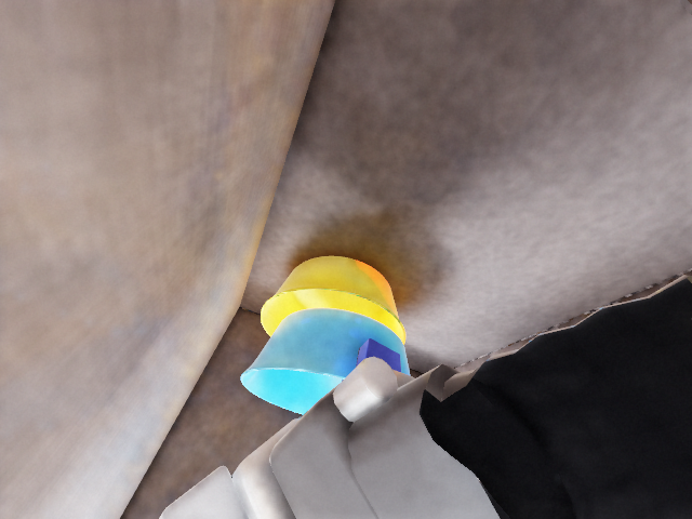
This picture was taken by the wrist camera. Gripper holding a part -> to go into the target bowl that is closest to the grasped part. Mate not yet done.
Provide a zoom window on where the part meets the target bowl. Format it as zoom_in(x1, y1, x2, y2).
zoom_in(210, 170, 510, 470)
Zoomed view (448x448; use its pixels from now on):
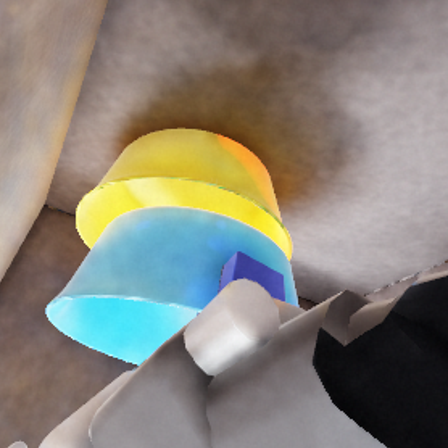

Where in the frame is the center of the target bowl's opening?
(181, 244)

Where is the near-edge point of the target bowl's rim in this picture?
(190, 179)

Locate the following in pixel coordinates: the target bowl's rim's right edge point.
(283, 262)

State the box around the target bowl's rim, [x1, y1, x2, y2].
[79, 177, 287, 290]

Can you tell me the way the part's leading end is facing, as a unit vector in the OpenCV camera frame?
[0.18, -0.71, 0.68]

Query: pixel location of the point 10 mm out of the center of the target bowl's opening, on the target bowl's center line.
(178, 261)

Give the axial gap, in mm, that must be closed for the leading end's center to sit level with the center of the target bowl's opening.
6.2 mm

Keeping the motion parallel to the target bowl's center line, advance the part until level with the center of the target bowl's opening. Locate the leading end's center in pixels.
(197, 242)

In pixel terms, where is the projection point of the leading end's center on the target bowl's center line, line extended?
(179, 254)

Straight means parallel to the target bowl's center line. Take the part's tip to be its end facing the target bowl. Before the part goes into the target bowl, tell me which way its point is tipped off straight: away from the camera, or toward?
Toward

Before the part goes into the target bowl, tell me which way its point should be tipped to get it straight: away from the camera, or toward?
Away

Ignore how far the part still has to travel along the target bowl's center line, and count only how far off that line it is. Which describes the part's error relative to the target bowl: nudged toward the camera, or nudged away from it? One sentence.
It's nudged toward the camera.

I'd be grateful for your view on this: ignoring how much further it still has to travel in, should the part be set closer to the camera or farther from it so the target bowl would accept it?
farther

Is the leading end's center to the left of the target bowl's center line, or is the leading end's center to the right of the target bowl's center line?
right

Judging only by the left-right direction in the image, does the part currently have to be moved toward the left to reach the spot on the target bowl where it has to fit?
Yes

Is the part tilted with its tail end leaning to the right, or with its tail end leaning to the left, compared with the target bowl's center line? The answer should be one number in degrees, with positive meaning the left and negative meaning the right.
2.5

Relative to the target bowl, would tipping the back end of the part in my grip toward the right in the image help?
Yes
